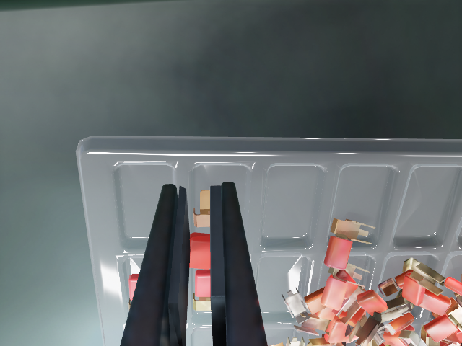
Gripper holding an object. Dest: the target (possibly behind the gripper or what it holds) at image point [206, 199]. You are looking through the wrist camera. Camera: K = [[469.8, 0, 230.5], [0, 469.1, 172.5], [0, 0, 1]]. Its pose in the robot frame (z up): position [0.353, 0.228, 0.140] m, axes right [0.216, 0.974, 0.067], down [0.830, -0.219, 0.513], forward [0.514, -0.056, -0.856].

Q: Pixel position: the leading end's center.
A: (201, 245)
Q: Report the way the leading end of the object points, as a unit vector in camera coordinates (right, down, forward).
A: [-0.04, -0.53, 0.85]
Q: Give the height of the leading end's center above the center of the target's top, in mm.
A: 22.5 mm
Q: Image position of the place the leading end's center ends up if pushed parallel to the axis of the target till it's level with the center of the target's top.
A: (200, 203)
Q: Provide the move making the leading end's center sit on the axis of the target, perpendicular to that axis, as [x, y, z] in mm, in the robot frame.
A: [-1.0, 2.4, 0.0]
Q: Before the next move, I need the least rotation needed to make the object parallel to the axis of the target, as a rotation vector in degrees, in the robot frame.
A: [-2, -1, 0]
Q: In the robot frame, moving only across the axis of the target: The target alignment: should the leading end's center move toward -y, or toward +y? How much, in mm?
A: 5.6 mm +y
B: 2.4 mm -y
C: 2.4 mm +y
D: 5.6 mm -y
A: C
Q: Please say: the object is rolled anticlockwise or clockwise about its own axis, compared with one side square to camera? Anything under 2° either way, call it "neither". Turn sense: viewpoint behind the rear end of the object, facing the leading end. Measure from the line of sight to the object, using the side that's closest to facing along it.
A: clockwise
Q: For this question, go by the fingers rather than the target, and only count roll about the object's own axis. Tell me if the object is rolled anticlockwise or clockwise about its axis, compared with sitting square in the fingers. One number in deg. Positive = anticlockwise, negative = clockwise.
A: -10
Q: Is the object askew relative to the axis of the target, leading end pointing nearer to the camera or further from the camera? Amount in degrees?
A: nearer, 1°
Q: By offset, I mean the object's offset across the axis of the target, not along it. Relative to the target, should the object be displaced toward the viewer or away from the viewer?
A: Toward the viewer
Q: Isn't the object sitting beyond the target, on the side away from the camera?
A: Yes
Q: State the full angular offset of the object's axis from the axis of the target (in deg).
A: 2°
